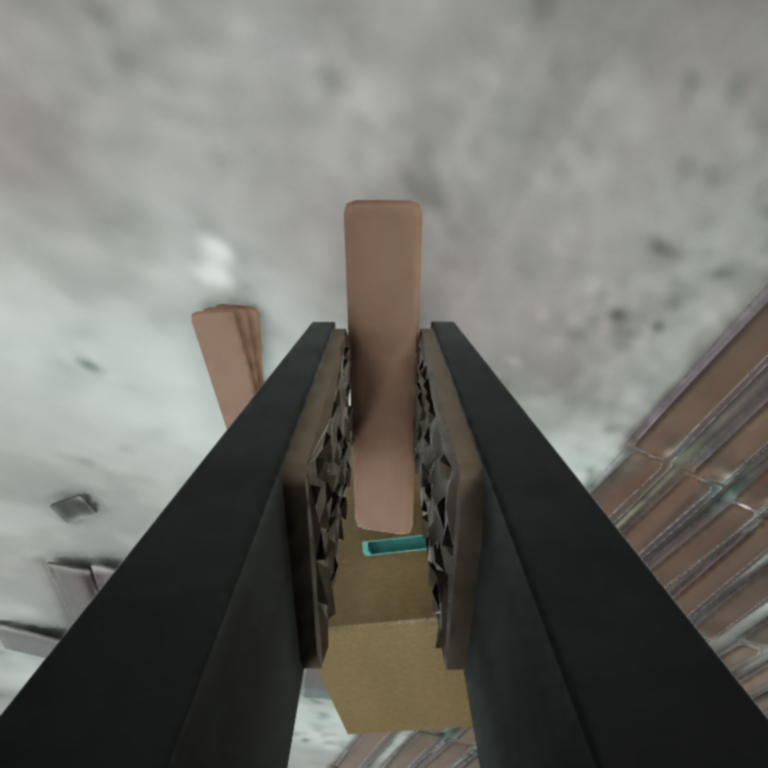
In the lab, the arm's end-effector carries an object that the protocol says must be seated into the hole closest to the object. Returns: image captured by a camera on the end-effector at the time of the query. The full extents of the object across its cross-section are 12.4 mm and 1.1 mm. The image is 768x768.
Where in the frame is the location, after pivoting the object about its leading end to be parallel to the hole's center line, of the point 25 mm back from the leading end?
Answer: x=358, y=438

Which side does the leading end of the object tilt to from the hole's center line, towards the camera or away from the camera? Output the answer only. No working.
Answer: Towards

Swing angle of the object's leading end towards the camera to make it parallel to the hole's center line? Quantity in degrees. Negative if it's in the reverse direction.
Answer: -3

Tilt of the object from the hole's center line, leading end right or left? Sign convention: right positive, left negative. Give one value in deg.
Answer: -11

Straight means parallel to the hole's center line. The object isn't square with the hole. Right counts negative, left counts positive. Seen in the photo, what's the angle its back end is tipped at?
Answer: -11°

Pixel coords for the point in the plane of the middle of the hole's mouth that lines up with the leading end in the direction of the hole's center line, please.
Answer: x=391, y=563

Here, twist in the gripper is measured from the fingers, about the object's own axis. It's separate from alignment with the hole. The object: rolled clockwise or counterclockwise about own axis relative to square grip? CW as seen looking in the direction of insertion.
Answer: Clockwise

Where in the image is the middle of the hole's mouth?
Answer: x=398, y=544

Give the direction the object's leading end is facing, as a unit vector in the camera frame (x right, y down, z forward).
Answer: [0.00, 0.91, 0.42]

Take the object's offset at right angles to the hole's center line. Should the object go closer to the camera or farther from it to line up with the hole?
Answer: Farther

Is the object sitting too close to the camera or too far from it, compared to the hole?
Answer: Too close

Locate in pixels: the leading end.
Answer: x=383, y=531

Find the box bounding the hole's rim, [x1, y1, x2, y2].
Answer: [367, 535, 429, 554]

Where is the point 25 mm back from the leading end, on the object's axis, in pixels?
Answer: x=382, y=430

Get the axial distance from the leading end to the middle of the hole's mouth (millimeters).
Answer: 10.3

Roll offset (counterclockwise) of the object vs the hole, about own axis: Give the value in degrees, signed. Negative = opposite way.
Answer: -9
